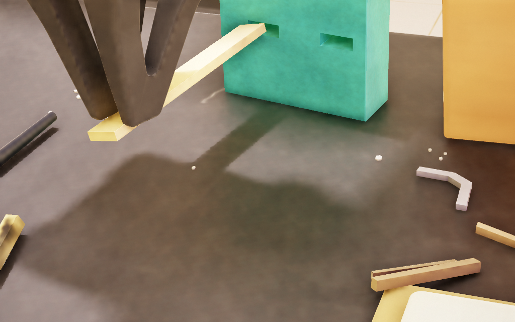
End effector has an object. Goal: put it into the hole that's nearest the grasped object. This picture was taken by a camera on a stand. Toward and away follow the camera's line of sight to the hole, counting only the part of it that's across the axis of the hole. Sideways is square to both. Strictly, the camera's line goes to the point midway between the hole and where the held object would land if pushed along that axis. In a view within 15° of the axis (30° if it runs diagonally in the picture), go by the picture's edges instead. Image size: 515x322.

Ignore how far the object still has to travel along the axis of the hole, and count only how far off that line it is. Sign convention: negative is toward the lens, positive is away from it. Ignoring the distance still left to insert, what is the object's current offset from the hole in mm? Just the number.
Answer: 1.4
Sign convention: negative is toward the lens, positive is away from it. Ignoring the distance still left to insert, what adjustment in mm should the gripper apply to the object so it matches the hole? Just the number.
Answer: -1.4
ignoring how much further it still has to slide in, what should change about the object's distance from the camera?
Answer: make it closer
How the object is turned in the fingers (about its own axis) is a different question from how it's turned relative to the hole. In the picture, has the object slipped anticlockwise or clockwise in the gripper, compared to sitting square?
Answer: anticlockwise
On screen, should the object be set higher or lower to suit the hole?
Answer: lower
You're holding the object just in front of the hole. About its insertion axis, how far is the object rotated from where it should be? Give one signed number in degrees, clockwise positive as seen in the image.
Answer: -14.5°
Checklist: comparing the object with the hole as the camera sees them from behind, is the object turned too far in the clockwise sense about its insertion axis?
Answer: No
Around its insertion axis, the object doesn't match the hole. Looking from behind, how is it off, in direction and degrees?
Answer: Counter-clockwise by 14.5°
